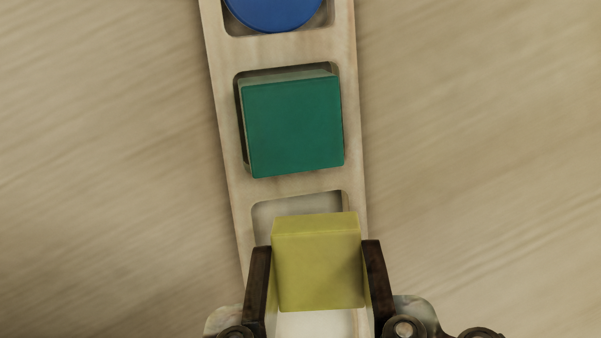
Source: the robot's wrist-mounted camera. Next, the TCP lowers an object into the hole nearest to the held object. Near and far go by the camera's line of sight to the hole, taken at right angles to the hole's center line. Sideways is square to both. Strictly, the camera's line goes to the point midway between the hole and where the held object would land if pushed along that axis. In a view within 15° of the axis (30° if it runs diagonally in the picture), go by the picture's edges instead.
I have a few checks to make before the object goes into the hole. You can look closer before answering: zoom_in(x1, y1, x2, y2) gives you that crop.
zoom_in(200, 118, 420, 338)
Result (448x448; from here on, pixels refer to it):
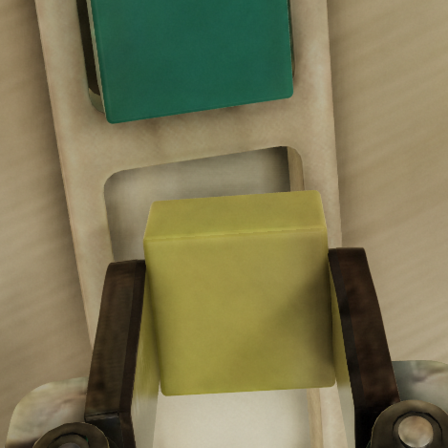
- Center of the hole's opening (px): x=212, y=247
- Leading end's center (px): x=241, y=270
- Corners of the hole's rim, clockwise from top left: x=100, y=174, x=301, y=142, x=314, y=315, x=126, y=349
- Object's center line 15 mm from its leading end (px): x=241, y=310
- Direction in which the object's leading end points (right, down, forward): [0.04, -0.31, 0.95]
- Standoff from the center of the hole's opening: 10.2 mm
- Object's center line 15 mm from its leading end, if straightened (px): x=259, y=309
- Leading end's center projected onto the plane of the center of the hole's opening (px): x=231, y=247

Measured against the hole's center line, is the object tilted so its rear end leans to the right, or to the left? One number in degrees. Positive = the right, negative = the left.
-11

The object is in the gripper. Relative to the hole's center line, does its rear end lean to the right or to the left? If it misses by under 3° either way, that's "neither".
Left

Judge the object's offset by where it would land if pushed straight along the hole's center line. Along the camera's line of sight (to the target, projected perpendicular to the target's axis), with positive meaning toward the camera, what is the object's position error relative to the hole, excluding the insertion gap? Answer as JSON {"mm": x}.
{"mm": -1.5}

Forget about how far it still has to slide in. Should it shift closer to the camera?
Yes

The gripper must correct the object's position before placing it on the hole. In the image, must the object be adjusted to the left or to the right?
To the left

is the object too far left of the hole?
no
